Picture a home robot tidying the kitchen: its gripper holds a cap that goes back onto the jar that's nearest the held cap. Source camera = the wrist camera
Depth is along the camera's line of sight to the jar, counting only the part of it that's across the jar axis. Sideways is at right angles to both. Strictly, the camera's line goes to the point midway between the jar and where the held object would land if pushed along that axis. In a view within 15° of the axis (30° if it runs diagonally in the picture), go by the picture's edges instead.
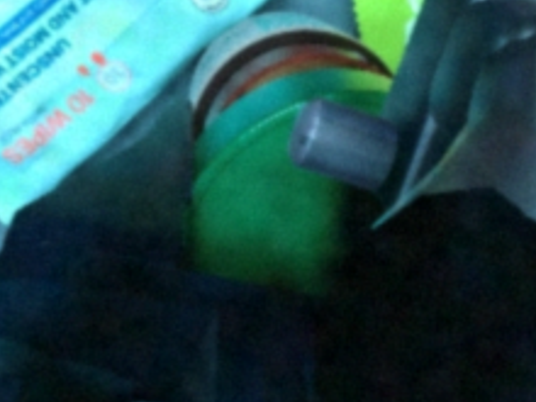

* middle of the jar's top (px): (318,164)
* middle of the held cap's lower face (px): (329,226)
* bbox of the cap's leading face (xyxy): [164, 68, 477, 372]
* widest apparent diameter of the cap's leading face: 323 px
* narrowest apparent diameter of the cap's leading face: 293 px
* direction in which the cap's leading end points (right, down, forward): [-0.23, -0.16, 0.96]
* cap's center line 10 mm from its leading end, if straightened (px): (340,246)
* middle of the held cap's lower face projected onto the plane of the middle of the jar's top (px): (302,171)

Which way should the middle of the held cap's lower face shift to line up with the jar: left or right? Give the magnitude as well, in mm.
right, 4.4 mm

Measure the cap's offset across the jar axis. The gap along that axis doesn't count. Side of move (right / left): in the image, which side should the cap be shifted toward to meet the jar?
Right
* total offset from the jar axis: 4.4 mm
